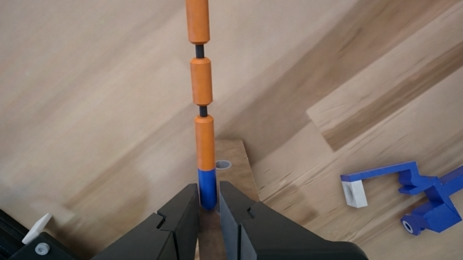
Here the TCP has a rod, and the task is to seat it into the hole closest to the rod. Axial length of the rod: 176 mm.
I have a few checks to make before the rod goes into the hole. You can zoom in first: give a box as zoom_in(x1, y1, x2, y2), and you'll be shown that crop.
zoom_in(150, 160, 250, 260)
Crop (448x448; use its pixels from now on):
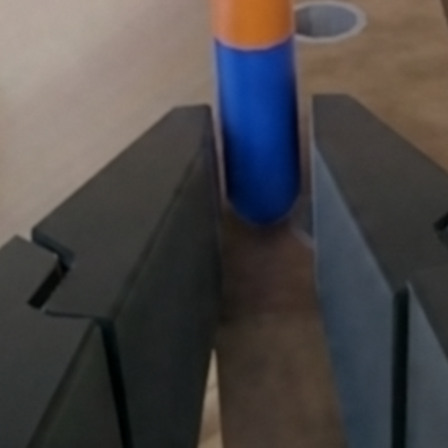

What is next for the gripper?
Swing the rod's back end 4° farther from the camera, pivoting on its leading end. Move the rod 8.6 mm right. Then slide it straight in.

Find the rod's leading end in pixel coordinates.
(265, 217)

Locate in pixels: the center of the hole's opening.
(346, 218)

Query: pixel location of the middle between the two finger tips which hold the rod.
(259, 115)

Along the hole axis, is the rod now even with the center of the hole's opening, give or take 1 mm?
yes

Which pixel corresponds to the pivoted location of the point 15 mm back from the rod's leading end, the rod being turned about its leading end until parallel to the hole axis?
(258, 95)

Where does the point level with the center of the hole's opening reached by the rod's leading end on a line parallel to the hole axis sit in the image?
(265, 223)
